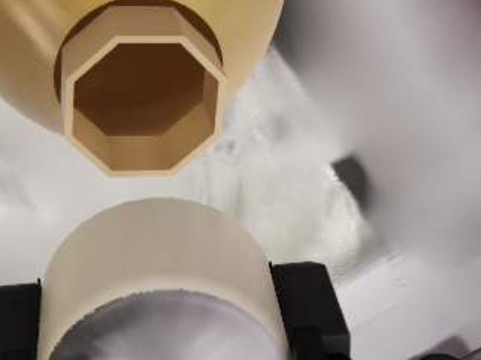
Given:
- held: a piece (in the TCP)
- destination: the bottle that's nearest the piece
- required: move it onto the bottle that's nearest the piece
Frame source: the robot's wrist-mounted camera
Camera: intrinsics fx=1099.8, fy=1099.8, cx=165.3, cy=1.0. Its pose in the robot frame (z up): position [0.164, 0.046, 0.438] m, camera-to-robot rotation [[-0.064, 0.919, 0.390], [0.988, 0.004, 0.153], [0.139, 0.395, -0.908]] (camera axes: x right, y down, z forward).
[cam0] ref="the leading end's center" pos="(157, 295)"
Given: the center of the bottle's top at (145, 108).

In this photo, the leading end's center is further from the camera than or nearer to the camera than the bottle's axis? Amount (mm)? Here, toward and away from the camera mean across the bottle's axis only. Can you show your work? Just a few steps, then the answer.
Leading end at (157, 295), bottle at (145, 108)
Gap along the axis ≈ 34.2 mm
Pushed straight on, it lands at (133, 178)
Its miss has a component of 65.7 px further from the camera
Scale that way ≈ 4.65 px/mm
Offset = 65.7 / 4.65 = 14.1 mm
Final answer: 14.1 mm further
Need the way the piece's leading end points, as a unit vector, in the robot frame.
[0.06, 0.09, -0.99]
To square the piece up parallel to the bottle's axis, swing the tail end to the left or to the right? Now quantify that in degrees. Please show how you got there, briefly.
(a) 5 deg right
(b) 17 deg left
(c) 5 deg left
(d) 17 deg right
Leading end at (157, 295)
10 mm back along its center line: (160, 334)
If it were straight, that would be at (166, 337)
The difference has a component of 5.1 px to the left
At about 6.65 px/mm, that's 5.1 / 6.65 = 0.8 mm
Its tail end leans asin(0.8 / 10) = 5° that way, so its leading end points to the right
Final answer: a
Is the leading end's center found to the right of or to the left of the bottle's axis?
left
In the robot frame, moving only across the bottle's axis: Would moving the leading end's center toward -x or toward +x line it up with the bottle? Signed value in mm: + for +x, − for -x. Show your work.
Move to the right ≈ 5.0 mm, along [-0.25, 0.97, 0.00]
Move further from the camera ≈ -14.1 mm, along [0.97, 0.25, 0.00]
x: 5.0 × -0.25 + -14.1 × 0.97 = -14.9 mm
Final answer: -14.9
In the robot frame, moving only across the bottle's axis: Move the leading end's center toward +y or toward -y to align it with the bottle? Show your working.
Move to the right ≈ 5.0 mm, along [-0.25, 0.97, 0.00]
Move further from the camera ≈ -14.1 mm, along [0.97, 0.25, 0.00]
y: 5.0 × 0.97 + -14.1 × 0.25 = 1.3 mm
Final answer: +y
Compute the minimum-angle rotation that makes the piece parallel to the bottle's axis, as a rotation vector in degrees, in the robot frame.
[-5, 3, 0]
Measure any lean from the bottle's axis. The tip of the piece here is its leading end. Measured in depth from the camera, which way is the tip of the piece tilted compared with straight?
Away from the camera
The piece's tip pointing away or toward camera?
away
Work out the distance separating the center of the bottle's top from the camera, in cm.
20.1 cm
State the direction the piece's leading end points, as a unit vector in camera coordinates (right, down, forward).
[-0.05, -0.34, 0.94]
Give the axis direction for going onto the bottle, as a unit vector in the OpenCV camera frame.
[-0.14, -0.40, 0.91]
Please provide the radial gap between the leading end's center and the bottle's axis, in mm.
15.0
